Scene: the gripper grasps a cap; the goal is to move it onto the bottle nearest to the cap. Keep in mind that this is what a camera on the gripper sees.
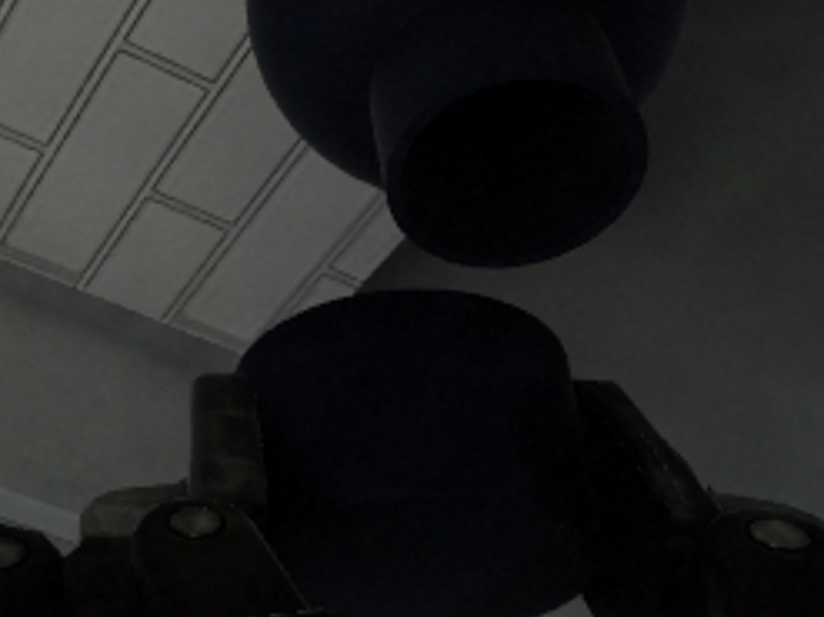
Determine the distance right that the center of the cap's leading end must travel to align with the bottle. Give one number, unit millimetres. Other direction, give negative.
21.2
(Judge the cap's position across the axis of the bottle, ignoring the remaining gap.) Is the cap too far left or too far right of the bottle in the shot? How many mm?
Left, 21.2 mm
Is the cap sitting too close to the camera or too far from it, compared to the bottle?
Too far
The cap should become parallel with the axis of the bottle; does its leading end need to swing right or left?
Left
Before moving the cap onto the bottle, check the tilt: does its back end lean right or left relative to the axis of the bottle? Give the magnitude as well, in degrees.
Left, 4°
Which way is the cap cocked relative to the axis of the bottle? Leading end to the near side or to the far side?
Near side
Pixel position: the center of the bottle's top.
(514, 174)
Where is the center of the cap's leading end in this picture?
(396, 378)
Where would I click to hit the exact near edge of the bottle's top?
(496, 70)
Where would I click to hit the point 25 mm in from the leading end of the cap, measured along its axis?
(415, 560)
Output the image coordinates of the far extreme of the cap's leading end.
(423, 453)
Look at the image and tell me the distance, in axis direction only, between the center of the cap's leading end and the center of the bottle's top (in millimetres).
31.6 mm
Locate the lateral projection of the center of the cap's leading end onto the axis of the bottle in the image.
(562, 333)
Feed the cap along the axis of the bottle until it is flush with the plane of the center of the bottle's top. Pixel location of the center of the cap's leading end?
(370, 219)
